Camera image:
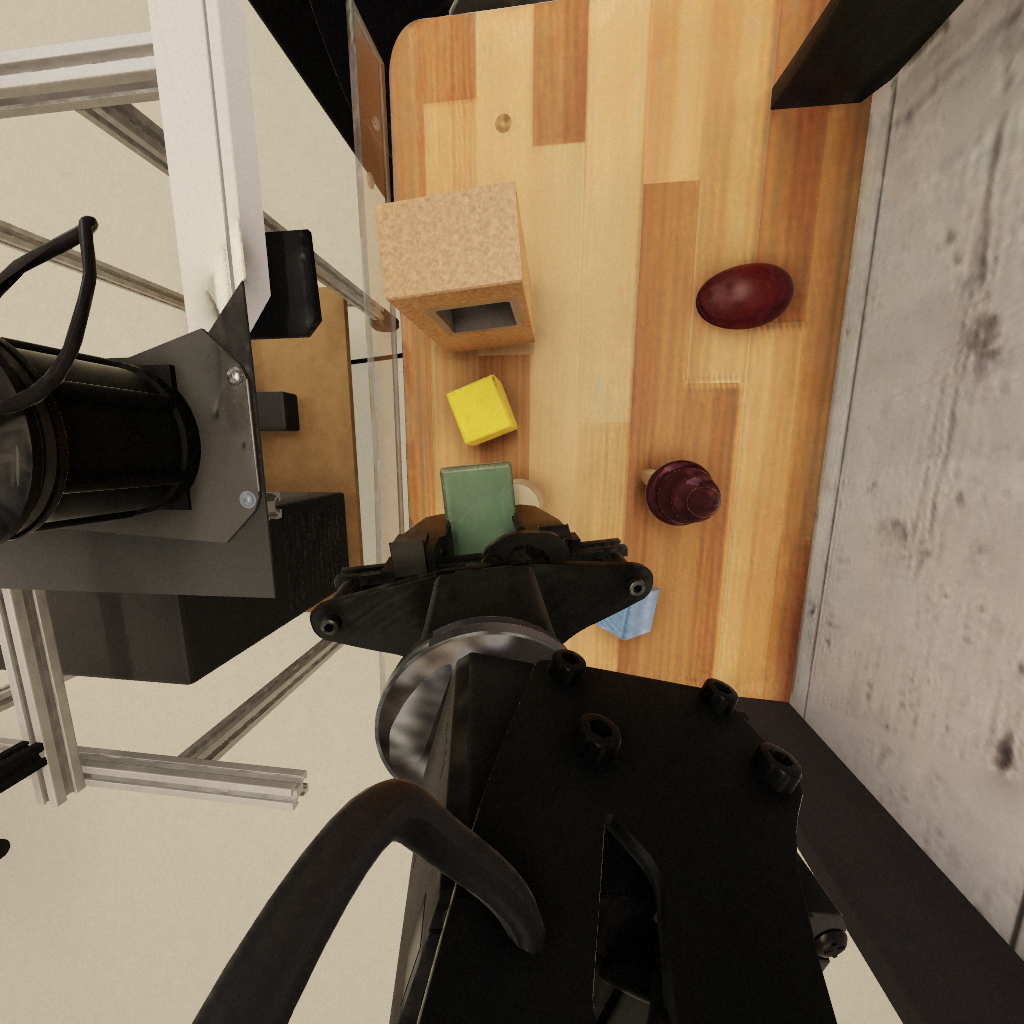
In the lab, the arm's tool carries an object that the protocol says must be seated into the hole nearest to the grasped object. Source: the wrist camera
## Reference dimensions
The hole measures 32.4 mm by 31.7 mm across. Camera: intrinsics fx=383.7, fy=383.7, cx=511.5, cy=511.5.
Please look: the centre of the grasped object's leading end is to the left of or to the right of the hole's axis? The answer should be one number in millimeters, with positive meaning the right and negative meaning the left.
-7
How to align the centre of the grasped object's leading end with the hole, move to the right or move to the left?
right
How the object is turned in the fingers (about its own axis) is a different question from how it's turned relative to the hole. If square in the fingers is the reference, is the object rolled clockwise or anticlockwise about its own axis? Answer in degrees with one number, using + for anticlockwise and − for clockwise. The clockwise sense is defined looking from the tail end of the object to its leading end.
2
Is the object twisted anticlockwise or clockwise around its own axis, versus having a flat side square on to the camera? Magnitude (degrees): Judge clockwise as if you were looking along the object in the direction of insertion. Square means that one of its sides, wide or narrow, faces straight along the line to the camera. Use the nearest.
anticlockwise, 3 deg
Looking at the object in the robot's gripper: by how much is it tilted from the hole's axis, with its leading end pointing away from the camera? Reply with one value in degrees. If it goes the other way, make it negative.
1
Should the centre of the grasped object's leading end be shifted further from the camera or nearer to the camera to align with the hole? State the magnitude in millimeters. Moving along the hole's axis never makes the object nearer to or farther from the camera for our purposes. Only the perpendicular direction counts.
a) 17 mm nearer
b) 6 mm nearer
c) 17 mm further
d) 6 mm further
c
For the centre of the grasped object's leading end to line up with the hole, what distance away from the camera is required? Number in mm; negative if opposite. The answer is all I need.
17
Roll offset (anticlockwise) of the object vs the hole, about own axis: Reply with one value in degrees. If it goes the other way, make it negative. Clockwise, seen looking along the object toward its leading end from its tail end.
-9
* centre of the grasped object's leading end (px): (476, 464)
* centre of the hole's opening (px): (479, 318)
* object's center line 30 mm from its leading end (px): (483, 530)
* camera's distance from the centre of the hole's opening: 20.0 cm
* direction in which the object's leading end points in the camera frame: [-0.09, -0.99, -0.14]
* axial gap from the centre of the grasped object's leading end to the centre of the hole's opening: 66 mm
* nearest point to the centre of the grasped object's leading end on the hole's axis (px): (492, 462)
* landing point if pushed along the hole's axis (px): (461, 305)
